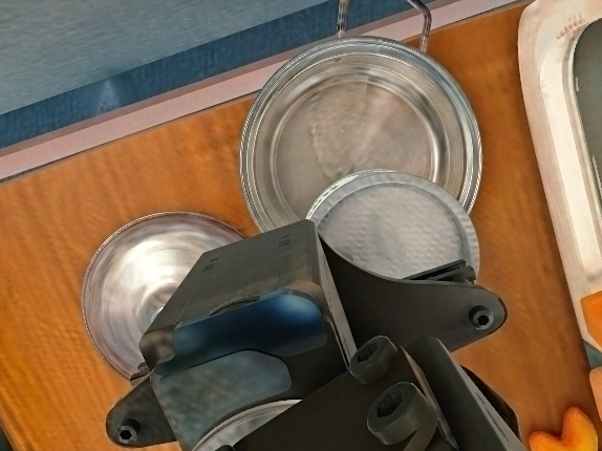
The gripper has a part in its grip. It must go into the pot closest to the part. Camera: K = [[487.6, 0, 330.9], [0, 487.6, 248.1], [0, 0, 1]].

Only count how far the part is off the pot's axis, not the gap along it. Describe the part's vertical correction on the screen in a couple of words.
Move it up
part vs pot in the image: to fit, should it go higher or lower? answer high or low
high
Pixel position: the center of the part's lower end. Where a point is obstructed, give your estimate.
[376, 247]
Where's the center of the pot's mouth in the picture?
[362, 166]
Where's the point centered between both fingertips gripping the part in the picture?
[306, 286]
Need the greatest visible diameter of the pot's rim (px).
241 px
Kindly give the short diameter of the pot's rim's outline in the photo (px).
233 px
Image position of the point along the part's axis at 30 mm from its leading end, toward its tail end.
[388, 263]
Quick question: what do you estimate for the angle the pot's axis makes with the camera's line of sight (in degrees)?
7.6°
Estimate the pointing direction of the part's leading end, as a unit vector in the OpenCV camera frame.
[-0.06, -0.20, 0.98]
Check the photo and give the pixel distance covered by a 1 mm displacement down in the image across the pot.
2.5
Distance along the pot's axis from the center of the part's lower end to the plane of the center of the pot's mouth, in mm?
Can't tell exactly when looking along the axis: roughly 0 to 6 mm. A side view would help.
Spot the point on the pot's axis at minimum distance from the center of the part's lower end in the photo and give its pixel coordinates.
[363, 166]
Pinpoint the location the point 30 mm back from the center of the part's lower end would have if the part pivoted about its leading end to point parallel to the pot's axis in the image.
[389, 263]
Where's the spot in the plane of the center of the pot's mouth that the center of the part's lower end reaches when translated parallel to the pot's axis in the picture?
[375, 245]
